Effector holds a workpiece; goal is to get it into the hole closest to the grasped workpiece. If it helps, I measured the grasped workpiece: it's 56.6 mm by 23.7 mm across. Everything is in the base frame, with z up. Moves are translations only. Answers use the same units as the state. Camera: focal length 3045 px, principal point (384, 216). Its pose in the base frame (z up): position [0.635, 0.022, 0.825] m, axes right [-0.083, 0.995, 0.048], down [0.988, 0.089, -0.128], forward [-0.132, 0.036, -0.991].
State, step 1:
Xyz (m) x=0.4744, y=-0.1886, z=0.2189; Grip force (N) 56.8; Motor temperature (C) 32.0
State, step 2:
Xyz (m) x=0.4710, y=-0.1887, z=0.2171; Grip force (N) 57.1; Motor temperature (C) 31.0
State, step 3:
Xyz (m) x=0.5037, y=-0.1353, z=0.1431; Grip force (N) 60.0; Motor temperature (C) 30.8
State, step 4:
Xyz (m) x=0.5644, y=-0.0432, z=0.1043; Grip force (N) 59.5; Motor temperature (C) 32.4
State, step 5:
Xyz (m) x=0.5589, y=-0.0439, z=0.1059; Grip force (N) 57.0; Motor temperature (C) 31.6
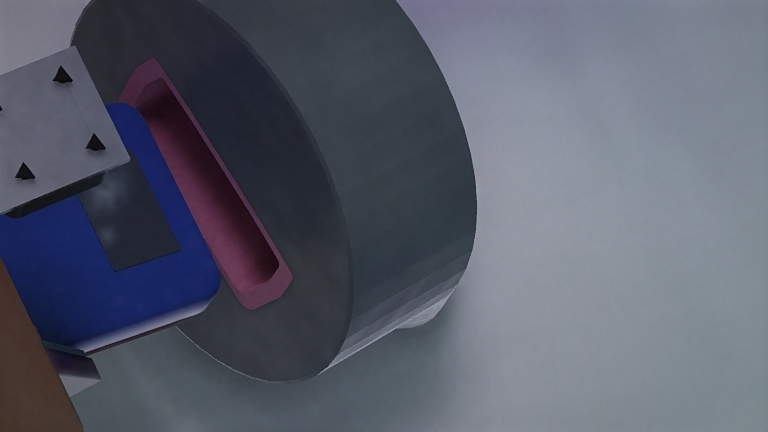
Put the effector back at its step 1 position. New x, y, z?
x=0.4744, y=-0.1886, z=0.2189

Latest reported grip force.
57.0 N

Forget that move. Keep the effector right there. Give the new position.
x=0.5589, y=-0.0439, z=0.1059
